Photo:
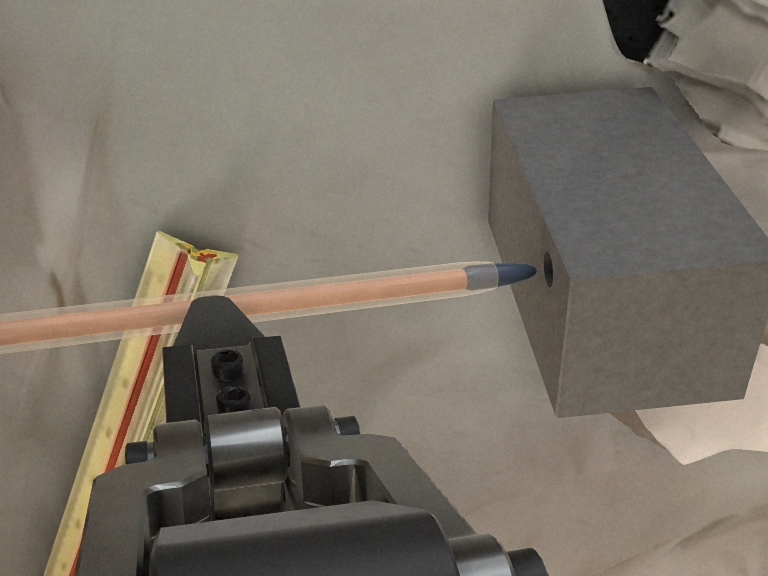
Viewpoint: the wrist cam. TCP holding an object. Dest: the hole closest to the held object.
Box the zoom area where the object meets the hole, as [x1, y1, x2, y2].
[400, 190, 610, 400]
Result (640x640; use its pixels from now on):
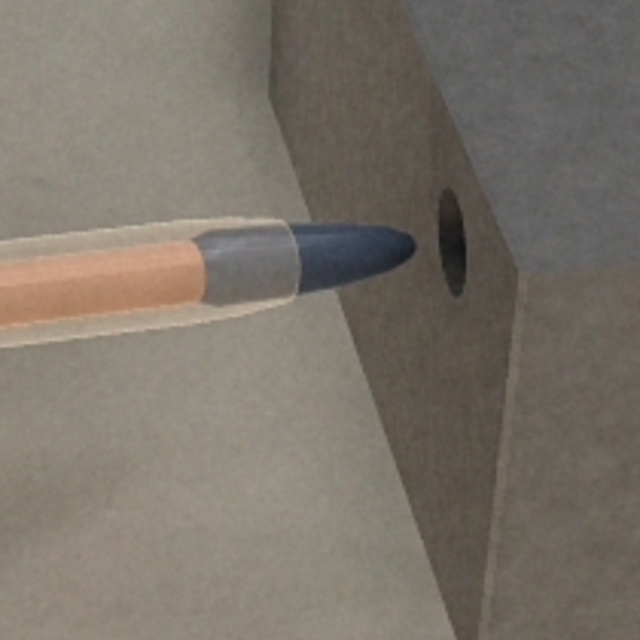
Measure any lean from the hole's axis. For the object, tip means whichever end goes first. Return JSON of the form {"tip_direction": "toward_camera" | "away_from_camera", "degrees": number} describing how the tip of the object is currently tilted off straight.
{"tip_direction": "away_from_camera", "degrees": 13.8}
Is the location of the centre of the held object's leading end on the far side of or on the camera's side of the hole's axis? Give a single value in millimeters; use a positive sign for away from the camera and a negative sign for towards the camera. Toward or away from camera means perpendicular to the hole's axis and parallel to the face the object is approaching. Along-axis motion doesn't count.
3
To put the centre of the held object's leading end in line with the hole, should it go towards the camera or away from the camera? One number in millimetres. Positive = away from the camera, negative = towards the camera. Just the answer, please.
-3
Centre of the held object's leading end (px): (414, 245)
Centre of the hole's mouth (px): (451, 241)
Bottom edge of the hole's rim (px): (457, 298)
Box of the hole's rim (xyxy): [437, 185, 466, 298]
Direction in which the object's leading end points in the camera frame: [0.95, -0.11, 0.29]
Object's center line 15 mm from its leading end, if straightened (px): (222, 263)
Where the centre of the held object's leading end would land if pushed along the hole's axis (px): (442, 242)
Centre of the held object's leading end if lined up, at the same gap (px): (423, 244)
